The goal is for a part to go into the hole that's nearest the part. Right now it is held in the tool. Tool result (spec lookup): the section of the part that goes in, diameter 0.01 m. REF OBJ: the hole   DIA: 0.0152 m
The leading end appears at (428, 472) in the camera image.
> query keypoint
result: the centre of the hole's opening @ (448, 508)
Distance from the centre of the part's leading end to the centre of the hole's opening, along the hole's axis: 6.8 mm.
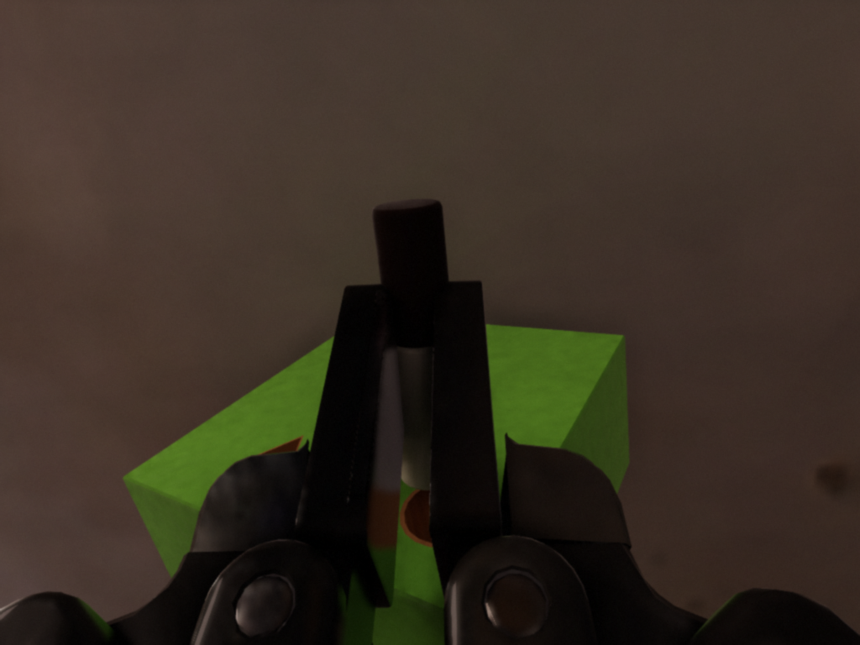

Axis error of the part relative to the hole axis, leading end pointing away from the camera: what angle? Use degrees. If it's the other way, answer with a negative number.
-1
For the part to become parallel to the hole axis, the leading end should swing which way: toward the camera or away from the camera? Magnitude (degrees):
away, 1 degree
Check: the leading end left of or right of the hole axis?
left
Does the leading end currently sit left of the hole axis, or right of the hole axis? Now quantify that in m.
left, 0.0020 m
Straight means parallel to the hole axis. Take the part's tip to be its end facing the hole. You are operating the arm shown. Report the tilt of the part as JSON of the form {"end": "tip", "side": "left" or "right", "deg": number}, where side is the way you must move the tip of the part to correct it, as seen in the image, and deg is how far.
{"end": "tip", "side": "right", "deg": 7}
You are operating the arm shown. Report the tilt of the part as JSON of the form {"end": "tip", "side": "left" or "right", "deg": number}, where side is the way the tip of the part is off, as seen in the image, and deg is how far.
{"end": "tip", "side": "left", "deg": 7}
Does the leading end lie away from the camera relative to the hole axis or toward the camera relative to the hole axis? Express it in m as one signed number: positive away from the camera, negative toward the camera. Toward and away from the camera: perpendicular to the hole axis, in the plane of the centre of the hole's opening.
0.0018
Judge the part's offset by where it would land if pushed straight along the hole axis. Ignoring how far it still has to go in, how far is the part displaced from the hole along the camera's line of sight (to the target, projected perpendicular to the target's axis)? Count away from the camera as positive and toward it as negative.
+1.8 mm
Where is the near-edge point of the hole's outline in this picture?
(456, 542)
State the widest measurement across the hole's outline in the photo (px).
90 px
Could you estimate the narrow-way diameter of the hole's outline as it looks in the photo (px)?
63 px
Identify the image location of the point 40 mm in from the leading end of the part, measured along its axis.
(414, 237)
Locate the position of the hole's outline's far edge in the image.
(442, 480)
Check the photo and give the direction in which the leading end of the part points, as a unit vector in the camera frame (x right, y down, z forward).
[0.05, 0.93, 0.36]
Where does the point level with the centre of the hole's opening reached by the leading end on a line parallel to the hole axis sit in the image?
(435, 504)
